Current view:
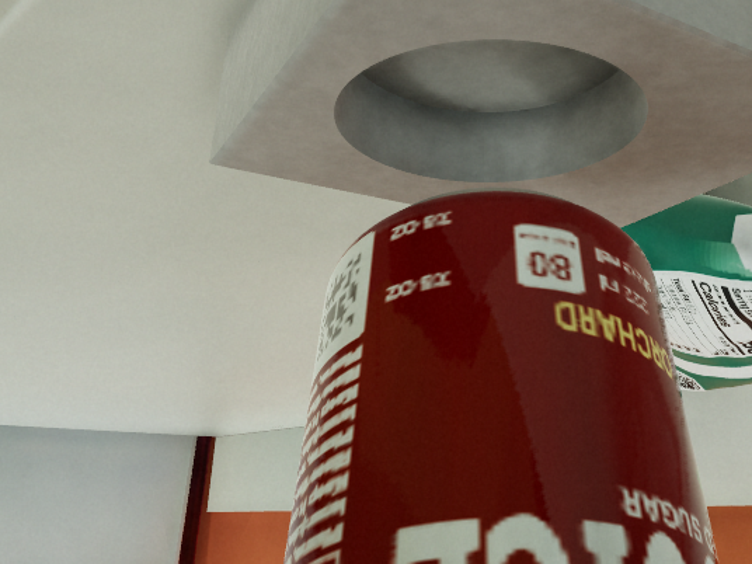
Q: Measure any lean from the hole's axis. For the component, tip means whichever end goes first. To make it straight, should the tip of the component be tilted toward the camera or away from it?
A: The tip should be tilted 22.2° toward the camera.

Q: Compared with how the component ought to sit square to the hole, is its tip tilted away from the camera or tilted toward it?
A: Away from the camera

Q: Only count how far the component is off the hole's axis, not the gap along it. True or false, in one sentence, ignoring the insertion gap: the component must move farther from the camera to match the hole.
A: False, it must not move farther from the camera.

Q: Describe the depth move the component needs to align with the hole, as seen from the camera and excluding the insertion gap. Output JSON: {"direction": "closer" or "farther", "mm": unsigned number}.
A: {"direction": "closer", "mm": 4.1}

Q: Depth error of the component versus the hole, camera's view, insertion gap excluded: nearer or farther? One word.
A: farther
